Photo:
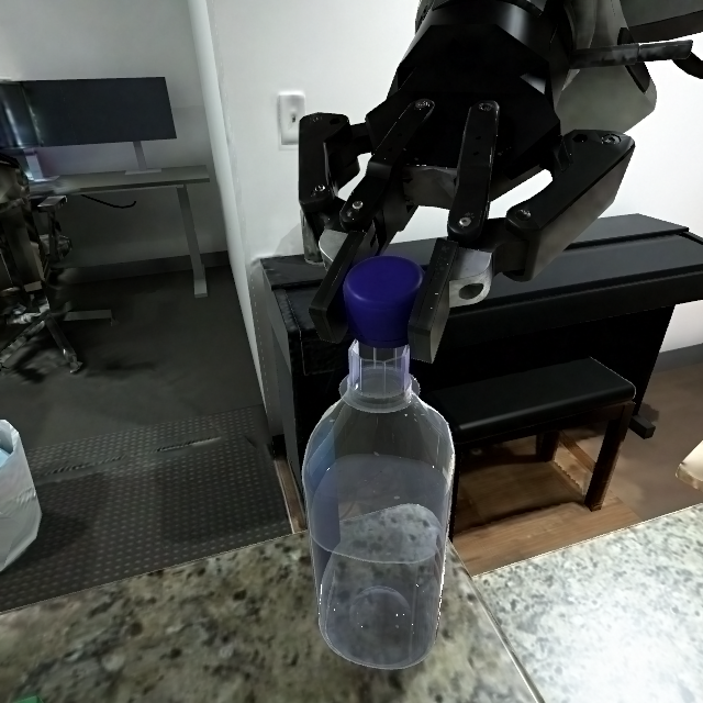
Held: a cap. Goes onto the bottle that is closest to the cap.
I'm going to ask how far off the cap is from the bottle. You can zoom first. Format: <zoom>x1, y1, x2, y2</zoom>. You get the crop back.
<zoom>280, 240, 450, 410</zoom>
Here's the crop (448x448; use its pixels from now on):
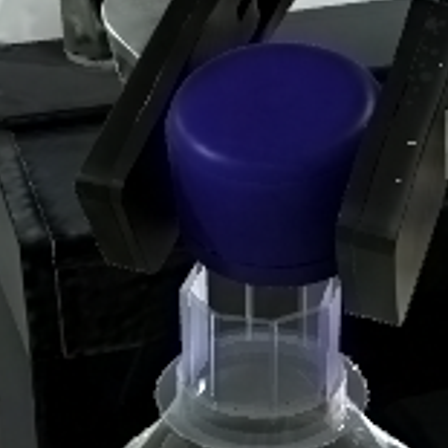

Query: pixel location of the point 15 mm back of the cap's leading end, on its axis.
x=277, y=130

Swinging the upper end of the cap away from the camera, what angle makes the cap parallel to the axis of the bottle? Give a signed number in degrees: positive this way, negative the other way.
17

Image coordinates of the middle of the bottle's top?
x=261, y=283

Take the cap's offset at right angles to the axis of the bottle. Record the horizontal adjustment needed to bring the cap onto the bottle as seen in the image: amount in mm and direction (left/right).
2.9 mm left

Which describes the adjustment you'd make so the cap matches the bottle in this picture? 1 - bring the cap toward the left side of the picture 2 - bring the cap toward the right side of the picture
1

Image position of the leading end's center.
x=282, y=214

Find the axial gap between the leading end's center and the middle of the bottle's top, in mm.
12.7

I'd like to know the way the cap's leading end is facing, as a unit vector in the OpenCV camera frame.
[0.10, 0.68, 0.72]

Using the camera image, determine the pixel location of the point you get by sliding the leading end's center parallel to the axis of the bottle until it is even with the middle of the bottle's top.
x=281, y=292

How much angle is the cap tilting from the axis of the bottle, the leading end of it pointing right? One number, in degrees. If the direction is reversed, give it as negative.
3

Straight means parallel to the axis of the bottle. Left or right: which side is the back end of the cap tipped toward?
Left

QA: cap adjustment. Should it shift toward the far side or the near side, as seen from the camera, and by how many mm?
Far side, 2.7 mm
